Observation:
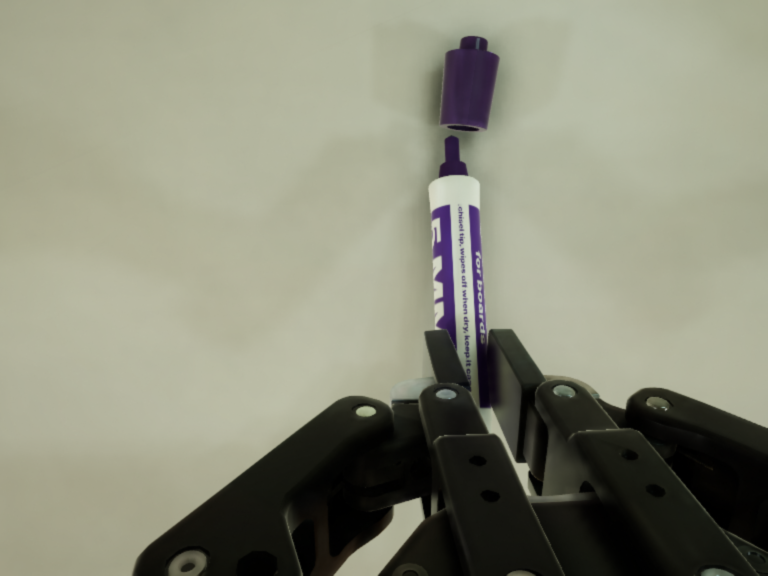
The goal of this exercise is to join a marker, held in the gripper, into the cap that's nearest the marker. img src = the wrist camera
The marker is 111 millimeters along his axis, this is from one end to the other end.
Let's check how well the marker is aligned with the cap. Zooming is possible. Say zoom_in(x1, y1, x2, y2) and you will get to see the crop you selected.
zoom_in(400, 90, 530, 220)
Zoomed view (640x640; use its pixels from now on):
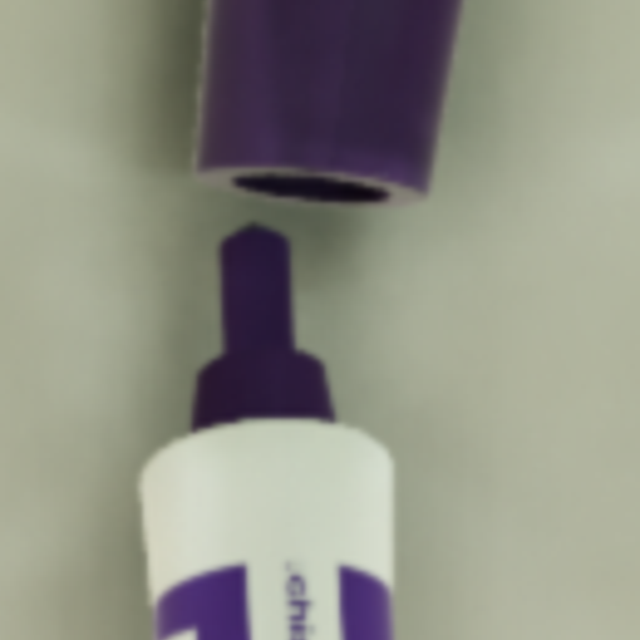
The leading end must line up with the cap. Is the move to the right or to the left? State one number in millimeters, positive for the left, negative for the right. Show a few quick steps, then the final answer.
Leading end at (252, 221), cap at (310, 188)
Gap along the axis ≈ 2.6 mm
Pushed straight in, it lands at (257, 183)
Its miss has a component of 53.3 px to the left
Scale that way ≈ 14.32 px/mm
Offset = 53.3 / 14.32 = 3.7 mm
Answer: -3.7
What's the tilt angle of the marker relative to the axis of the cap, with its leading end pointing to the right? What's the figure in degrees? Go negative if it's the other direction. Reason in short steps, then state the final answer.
Leading end at (252, 221)
20 mm back along its center line: (265, 483)
If it were straight, that would be at (217, 507)
The difference has a component of 45.4 px to the right
At about 14.35 px/mm, that's 45.4 / 14.35 = 3.2 mm
Its rear end leans asin(3.2 / 20) = 9° that way, so its leading end points to the left
Answer: -9
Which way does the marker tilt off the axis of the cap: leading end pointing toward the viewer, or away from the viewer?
away
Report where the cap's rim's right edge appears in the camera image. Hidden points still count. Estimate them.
(391, 196)
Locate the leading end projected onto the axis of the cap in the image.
(305, 226)
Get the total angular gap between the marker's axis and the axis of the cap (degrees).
24°
